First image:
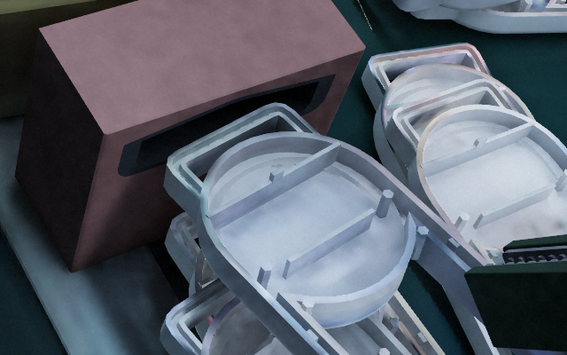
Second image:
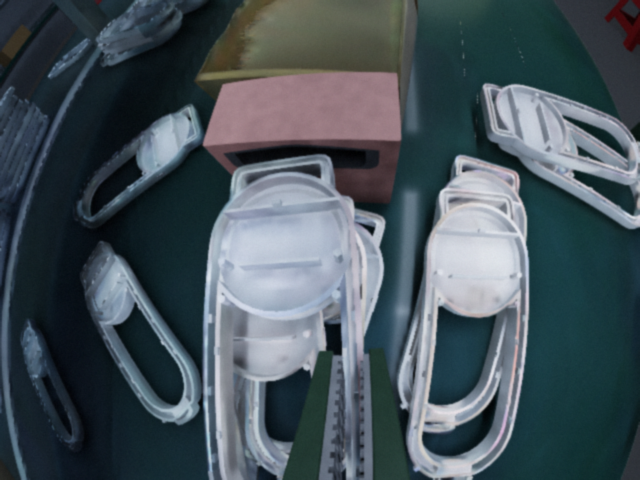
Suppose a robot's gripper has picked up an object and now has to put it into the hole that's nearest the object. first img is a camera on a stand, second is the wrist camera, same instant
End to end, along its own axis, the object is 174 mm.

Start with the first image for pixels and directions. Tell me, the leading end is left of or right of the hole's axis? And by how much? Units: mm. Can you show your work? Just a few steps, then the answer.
Leading end at (219, 139), hole at (229, 121)
Gap along the axis ≈ 5.0 mm
Pushed straight in, it lands at (211, 127)
Its miss has a component of 18.9 px left
Scale that way ≈ 3.25 px/mm
Offset = 18.9 / 3.25 = 5.8 mm
=> 5.8 mm left
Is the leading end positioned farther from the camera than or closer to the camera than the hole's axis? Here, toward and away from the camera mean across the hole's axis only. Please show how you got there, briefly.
The first image: leading end at (219, 139), hole at (229, 121)
The second image: leading end at (283, 165), hole at (298, 157)
Let g be the gap along the axis, d the offset away from the first image's camera, and s the offset to the right in the first image
s ≈ -5.8 mm
In the first image it looks 2.6 mm out along the axis: 0.9 g + 0.45 d = 2.6
In the second image it looks -6.9 mm across the axis (right is positive): 0.74 d + 0.67 s = -6.9
Solving: g = 4.9 mm, d = -4.1 mm
=> closer
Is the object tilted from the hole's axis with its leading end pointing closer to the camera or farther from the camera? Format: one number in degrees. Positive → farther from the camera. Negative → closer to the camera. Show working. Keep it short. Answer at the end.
If it were straight, the object would be seen about 64° from end-on
It's seen about 62° from end-on
Its tail end leans 64 - 62 = 2° closer to the camera, so its leading end points farther from the camera
=> 2
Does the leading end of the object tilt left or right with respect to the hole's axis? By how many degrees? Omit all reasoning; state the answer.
11° left
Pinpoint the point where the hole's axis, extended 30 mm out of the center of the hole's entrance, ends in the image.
(280, 195)
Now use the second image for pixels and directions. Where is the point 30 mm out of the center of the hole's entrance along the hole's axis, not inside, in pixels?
(291, 215)
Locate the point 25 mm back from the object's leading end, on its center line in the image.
(281, 211)
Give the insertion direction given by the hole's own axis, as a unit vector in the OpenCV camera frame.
[0.09, -0.97, 0.23]
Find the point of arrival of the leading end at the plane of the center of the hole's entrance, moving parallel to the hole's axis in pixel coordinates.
(284, 156)
